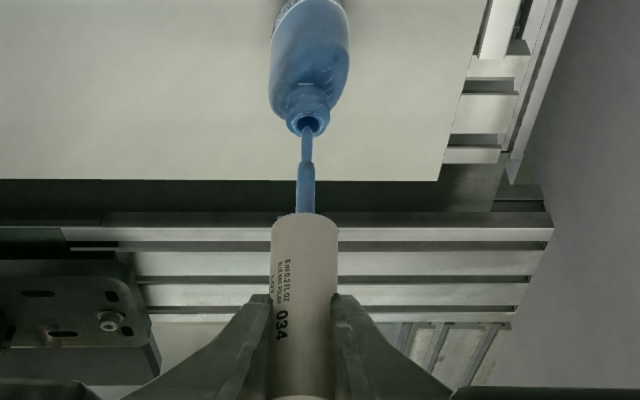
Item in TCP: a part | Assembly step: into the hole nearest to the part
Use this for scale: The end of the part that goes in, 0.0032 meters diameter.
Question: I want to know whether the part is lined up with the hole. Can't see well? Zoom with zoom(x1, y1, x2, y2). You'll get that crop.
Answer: zoom(250, 110, 380, 240)
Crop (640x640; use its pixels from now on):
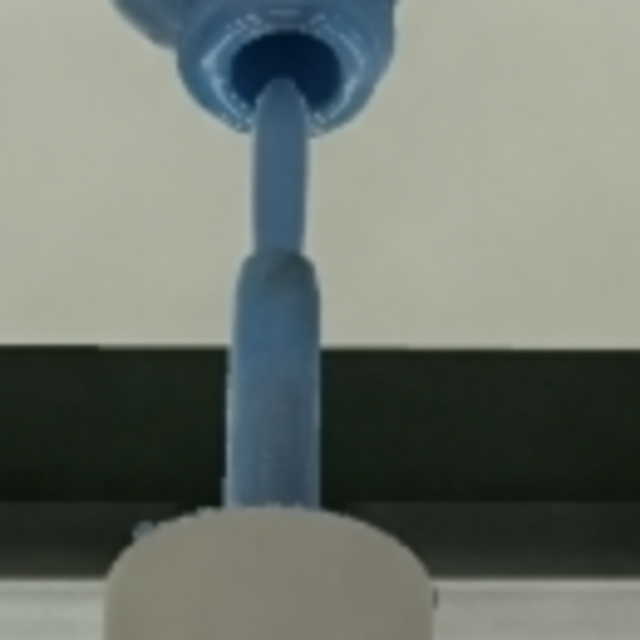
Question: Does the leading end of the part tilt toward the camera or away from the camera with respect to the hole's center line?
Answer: Toward
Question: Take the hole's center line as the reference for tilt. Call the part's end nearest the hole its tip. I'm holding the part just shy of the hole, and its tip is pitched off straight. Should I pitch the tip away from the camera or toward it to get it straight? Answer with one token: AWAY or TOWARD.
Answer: AWAY
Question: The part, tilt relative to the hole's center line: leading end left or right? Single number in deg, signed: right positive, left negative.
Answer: 1
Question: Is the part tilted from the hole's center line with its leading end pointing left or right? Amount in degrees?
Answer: Right, 1°
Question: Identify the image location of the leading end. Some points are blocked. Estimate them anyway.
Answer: (281, 85)
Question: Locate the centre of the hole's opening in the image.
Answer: (285, 75)
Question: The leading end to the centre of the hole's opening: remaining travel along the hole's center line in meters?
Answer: 0.0010 m
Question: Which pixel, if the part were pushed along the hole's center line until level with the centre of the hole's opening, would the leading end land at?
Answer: (281, 72)
